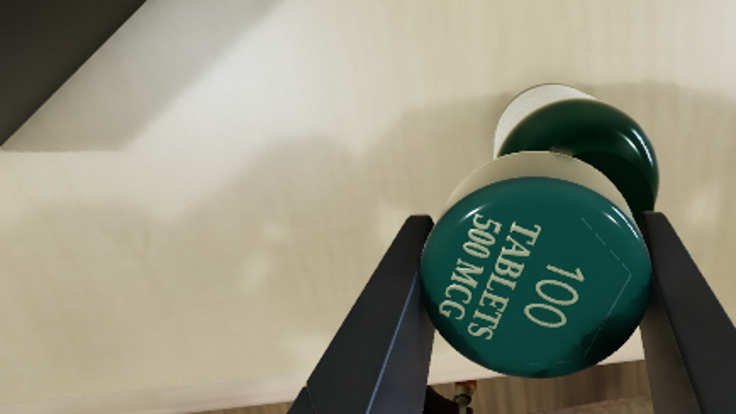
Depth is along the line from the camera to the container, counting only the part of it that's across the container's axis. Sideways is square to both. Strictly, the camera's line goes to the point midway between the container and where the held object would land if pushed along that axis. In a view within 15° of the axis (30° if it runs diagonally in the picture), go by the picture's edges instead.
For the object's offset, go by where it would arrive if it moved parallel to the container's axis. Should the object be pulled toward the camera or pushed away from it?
pushed

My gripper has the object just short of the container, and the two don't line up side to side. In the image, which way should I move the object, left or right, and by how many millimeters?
Right, 14.3 mm

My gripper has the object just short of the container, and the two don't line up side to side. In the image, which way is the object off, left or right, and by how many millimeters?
Left, 14.3 mm

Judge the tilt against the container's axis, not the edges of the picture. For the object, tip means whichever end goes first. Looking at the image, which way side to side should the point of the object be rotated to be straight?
Left

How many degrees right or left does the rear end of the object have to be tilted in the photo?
7° right.

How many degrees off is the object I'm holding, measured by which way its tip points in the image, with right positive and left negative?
7°

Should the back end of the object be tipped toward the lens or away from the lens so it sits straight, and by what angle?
Toward the lens, 3°

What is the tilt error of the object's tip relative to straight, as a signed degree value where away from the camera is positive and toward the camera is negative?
-3°

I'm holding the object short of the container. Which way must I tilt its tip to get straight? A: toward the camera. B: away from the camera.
B
